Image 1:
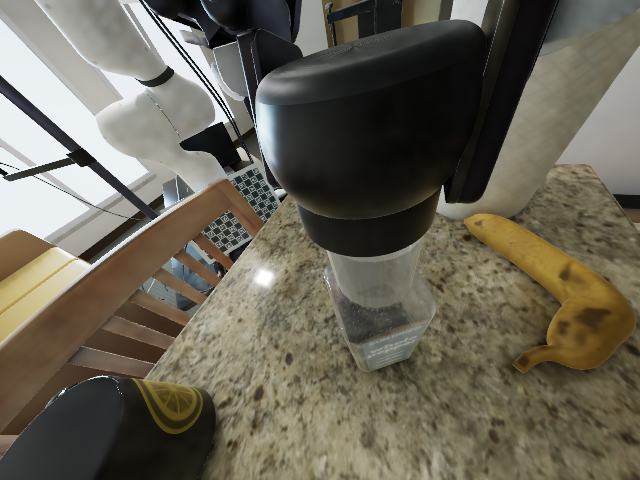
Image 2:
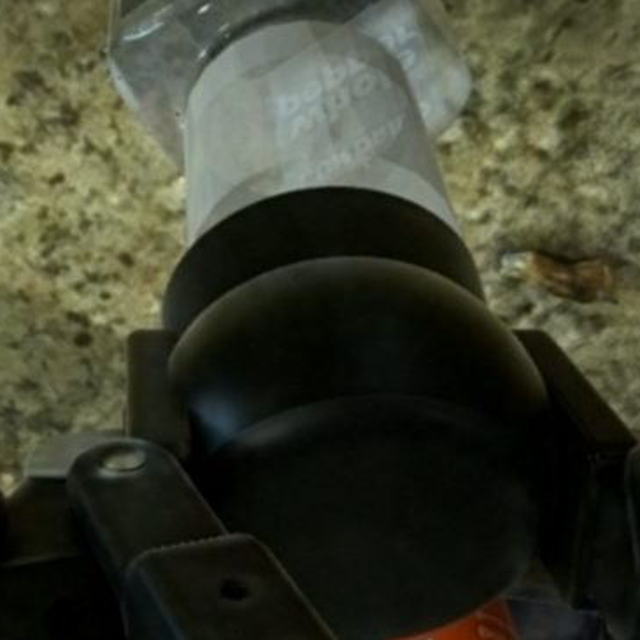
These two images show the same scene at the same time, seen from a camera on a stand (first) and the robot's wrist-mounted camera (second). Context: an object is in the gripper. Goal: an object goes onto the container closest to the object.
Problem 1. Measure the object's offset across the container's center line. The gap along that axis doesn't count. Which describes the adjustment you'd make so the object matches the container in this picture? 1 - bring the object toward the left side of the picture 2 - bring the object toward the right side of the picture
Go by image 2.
2
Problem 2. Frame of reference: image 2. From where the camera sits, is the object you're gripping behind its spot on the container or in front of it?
Behind
